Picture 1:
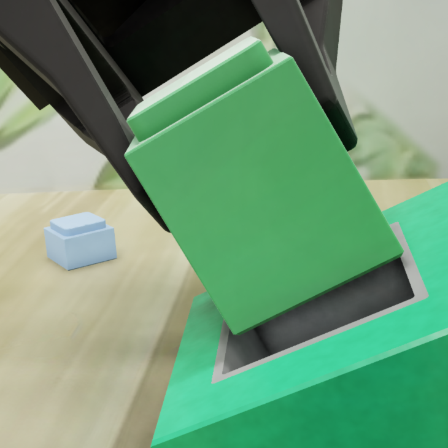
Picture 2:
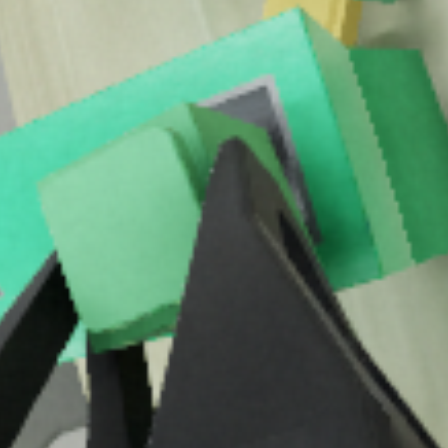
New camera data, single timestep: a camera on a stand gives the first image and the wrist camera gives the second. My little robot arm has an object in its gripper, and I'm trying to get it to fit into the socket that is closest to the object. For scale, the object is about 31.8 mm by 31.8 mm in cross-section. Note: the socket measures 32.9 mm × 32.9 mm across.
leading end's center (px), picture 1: (306, 269)
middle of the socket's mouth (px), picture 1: (311, 297)
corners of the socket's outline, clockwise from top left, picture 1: (234, 297), (389, 228), (415, 297), (221, 375)
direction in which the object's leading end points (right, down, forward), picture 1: [0.53, 0.84, 0.10]
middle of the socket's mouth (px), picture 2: (218, 184)
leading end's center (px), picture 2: (227, 230)
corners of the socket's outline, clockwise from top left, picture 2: (133, 136), (266, 84), (312, 237), (171, 280)
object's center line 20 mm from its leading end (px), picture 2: (186, 230)
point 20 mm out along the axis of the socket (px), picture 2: (176, 179)
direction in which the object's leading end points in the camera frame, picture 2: [0.46, 0.08, 0.88]
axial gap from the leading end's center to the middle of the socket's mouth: 1.5 mm
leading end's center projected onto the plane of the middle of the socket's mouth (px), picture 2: (230, 230)
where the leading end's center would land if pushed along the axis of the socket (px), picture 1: (310, 275)
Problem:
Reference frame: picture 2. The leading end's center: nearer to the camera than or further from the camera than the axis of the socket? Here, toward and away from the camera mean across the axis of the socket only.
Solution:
nearer
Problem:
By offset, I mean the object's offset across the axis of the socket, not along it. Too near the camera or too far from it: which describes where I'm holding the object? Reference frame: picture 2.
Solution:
Too near the camera.
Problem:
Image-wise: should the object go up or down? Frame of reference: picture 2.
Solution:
Up
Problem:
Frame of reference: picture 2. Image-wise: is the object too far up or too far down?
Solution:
Too far down
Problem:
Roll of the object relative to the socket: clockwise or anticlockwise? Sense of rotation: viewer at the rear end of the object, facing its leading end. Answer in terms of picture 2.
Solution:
anticlockwise
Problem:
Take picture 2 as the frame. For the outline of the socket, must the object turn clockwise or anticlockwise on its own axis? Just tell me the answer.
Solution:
clockwise
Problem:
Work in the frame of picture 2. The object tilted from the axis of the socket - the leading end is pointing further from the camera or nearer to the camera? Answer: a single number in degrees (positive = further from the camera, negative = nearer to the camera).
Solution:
+0.5
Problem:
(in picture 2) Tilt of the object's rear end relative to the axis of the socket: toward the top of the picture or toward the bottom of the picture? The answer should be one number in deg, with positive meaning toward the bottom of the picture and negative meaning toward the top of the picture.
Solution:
-0.4
